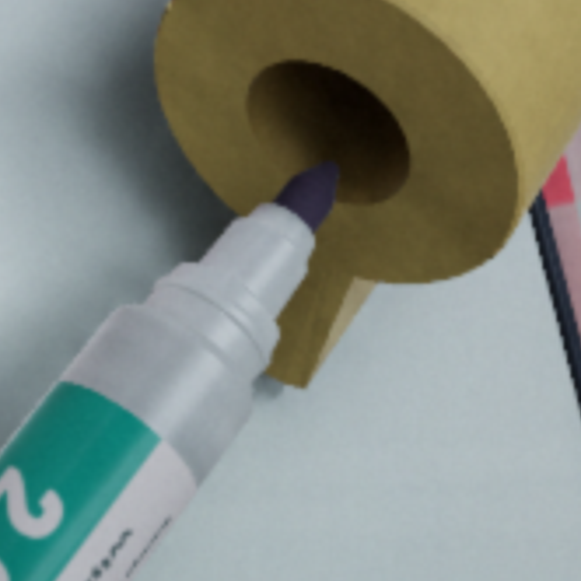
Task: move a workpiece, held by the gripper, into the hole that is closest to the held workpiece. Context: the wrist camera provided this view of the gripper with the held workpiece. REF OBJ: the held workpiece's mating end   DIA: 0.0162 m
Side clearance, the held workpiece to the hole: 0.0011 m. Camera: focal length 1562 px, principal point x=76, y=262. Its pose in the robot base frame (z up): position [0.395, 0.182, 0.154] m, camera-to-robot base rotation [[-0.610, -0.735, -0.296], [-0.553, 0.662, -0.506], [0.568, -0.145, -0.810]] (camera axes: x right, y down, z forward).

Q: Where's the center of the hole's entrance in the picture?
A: x=326, y=134

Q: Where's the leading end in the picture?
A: x=333, y=164

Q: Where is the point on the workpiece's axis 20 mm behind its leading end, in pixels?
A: x=221, y=311

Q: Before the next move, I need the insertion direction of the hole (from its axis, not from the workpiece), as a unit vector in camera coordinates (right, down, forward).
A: [0.55, -0.66, 0.51]

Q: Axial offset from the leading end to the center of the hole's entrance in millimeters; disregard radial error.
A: 2 mm

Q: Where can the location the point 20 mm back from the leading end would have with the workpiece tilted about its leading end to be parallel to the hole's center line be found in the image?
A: x=232, y=299

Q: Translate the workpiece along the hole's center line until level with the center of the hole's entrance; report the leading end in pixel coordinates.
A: x=344, y=149

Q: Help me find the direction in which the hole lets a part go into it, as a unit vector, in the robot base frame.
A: [0.00, -1.00, 0.00]

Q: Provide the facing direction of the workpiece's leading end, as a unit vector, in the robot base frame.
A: [0.06, -0.99, 0.15]

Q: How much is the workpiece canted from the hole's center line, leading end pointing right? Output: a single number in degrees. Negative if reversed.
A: 0

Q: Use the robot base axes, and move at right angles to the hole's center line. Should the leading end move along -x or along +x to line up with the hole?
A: +x

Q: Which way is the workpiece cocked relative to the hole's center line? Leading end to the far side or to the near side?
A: near side

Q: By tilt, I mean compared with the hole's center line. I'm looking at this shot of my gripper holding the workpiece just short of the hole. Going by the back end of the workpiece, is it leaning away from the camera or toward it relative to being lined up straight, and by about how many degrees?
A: Away from the camera, 9°

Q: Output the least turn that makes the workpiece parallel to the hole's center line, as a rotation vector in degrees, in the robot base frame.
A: [9, 0, -4]

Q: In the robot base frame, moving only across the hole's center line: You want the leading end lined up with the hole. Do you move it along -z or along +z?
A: -z
